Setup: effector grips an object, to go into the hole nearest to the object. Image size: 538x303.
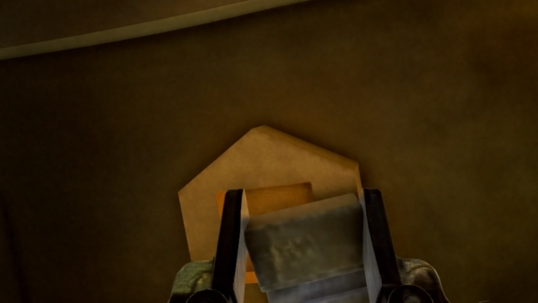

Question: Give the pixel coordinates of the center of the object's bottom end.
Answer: (313, 254)
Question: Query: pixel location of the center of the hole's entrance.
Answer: (270, 234)
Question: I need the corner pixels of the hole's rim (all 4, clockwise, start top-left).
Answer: (215, 192), (310, 181), (327, 278), (232, 284)
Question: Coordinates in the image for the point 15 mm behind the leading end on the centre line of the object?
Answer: (314, 270)
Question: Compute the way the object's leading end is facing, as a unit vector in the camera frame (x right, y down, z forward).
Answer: [-0.01, -0.07, 1.00]
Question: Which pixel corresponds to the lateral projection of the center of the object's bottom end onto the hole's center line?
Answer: (262, 243)
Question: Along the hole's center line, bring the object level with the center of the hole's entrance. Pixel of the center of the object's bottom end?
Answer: (317, 244)
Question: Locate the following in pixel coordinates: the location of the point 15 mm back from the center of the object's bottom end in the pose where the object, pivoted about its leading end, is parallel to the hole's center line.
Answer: (305, 271)
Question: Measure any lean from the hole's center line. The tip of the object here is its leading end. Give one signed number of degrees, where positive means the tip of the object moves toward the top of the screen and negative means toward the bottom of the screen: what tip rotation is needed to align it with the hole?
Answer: 2
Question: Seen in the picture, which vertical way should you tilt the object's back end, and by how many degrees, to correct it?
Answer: Down, 2°
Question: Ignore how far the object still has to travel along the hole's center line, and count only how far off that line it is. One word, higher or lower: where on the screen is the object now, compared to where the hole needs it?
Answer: lower
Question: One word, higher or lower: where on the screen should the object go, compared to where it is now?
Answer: higher
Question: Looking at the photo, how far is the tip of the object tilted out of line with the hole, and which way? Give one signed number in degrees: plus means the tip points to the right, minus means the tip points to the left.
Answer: -13°
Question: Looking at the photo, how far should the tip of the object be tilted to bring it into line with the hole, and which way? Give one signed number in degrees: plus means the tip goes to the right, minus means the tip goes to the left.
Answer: 13°
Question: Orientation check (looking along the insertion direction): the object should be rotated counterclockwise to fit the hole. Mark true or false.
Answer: False
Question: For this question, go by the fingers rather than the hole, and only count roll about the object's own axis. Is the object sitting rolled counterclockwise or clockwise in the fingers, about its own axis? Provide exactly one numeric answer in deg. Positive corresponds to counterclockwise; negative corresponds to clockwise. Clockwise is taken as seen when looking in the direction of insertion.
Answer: 13
